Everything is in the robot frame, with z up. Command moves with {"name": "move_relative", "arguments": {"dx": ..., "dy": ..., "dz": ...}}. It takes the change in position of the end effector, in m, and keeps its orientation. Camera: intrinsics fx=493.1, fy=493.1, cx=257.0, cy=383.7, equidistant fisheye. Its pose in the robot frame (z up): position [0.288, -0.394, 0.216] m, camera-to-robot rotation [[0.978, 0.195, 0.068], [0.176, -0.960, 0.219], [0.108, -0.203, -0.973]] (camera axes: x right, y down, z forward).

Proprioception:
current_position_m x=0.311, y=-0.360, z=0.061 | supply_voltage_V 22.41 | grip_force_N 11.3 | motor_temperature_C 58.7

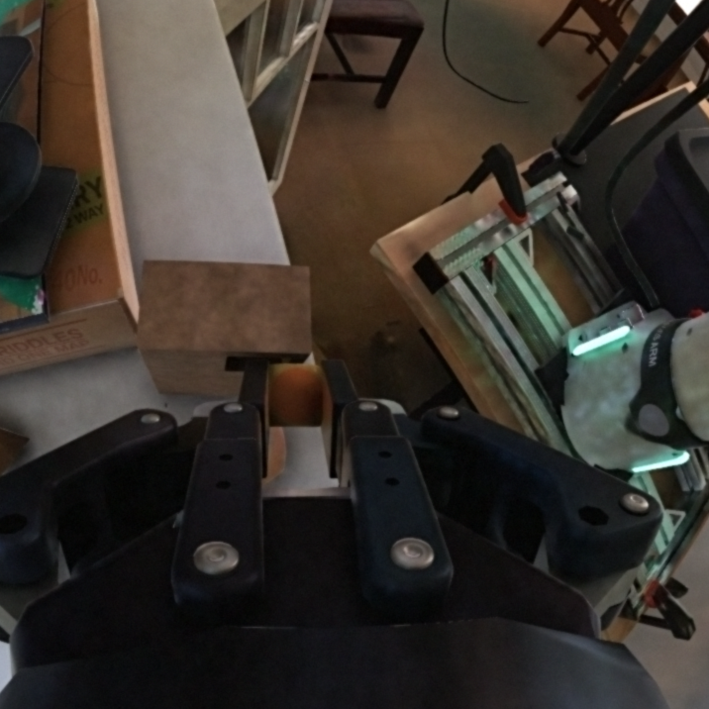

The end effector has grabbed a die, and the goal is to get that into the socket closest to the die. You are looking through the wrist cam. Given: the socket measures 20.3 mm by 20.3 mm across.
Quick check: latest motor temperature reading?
58.7 C
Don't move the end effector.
{"name": "move_relative", "arguments": {"dx": 0.000, "dy": 0.000, "dz": 0.000}}
